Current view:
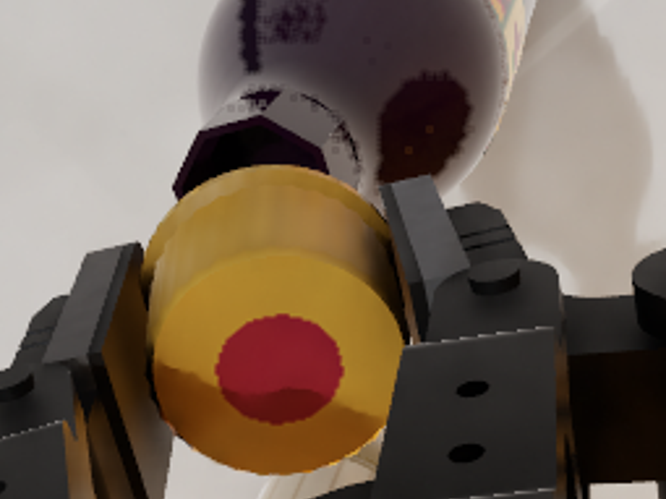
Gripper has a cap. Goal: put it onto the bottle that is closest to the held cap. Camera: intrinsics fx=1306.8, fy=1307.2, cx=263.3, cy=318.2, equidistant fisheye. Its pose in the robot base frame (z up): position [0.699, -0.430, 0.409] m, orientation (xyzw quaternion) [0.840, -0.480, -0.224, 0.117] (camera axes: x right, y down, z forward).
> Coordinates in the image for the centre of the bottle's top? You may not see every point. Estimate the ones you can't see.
(255, 199)
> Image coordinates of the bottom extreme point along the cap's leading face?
(272, 402)
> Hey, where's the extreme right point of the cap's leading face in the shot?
(404, 285)
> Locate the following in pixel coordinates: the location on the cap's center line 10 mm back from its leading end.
(275, 327)
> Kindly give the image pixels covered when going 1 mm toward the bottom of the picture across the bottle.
6.3
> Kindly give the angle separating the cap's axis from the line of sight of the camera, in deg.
27
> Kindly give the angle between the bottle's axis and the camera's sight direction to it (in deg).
25
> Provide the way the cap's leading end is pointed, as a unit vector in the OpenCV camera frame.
[-0.03, -0.47, 0.88]
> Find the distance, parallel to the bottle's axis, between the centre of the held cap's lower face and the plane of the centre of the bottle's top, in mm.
33.3 mm
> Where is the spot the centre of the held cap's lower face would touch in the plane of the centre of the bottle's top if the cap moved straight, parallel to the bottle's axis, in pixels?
(331, 200)
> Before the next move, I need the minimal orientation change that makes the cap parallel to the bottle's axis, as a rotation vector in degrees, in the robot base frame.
[-17, -5, 0]
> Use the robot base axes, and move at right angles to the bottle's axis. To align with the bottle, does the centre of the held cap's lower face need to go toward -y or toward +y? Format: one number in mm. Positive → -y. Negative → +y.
-9.8
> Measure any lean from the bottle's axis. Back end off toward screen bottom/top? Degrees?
Toward screen bottom, 3°
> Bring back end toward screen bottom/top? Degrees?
Toward screen top, 3°
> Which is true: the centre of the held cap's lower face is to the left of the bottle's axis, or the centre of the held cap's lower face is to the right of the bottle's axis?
Right
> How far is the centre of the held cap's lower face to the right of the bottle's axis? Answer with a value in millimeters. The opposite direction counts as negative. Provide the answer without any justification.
11.5
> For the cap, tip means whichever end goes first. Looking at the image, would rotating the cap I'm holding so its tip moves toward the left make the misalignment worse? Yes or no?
Yes
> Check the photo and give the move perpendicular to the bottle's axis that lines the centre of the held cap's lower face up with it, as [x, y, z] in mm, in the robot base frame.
[-6.1, 9.8, 0.0]
